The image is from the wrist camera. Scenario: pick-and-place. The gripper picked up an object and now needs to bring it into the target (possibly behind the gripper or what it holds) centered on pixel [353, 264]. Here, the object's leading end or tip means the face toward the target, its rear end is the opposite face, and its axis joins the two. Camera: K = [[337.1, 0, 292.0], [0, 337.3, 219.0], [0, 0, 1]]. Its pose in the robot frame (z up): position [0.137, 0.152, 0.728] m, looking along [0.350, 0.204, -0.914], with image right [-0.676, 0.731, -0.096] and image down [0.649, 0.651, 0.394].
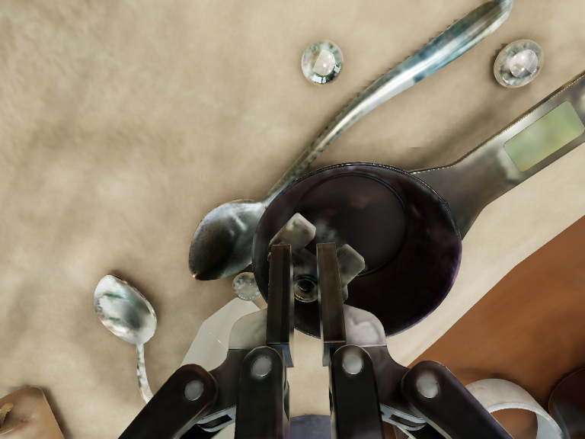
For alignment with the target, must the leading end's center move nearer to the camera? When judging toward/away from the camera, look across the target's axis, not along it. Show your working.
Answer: Leading end at x=318, y=253, target at x=353, y=264
Gap along the axis ≈ 0.6 mm
Pushed straight in, it lands at x=318, y=252
Its miss has a component of 12.7 px nearer to the camera
Scale that way ≈ 2.0 px/mm
Offset = 12.7 / 2.0 = 6.4 mm
=> no
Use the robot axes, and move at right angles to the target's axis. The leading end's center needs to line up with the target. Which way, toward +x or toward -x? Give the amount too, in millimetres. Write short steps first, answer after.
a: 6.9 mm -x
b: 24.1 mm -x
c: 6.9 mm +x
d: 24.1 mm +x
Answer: Move to the right ≈ 15.0 mm, along [-0.74, 0.67, 0.00]
Move further from the camera ≈ 6.3 mm, along [0.67, 0.74, 0.00]
x: 15.0 × -0.74 + 6.3 × 0.67 = -6.9 mm
=> a
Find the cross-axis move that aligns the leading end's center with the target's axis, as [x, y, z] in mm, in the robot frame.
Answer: [-6.9, 14.8, 0.0]
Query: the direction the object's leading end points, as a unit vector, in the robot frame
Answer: [-0.01, 0.01, -1.00]
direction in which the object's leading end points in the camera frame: [0.11, -0.40, 0.91]
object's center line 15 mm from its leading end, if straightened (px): x=317, y=271
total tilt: 1°
